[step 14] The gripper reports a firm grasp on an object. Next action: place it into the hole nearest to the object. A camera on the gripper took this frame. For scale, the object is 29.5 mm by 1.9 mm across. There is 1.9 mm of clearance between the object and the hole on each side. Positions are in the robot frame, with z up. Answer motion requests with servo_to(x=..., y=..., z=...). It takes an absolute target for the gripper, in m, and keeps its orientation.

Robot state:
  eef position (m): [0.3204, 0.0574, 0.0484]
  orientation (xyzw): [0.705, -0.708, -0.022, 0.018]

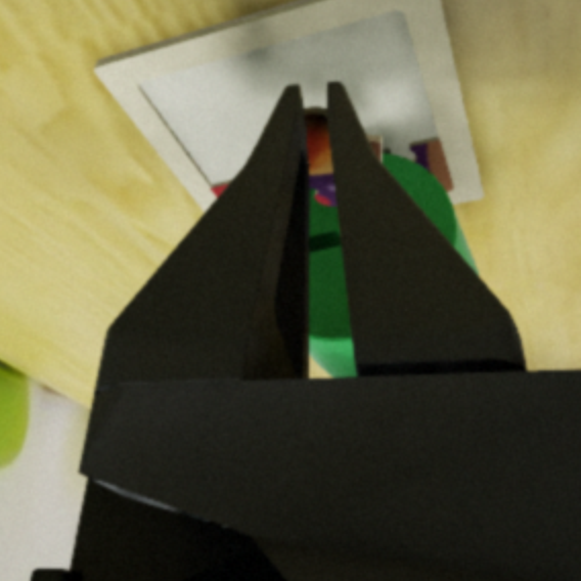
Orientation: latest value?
[0.705, -0.708, -0.022, 0.018]
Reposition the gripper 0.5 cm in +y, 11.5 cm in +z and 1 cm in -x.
servo_to(x=0.3104, y=0.0624, z=0.1634)
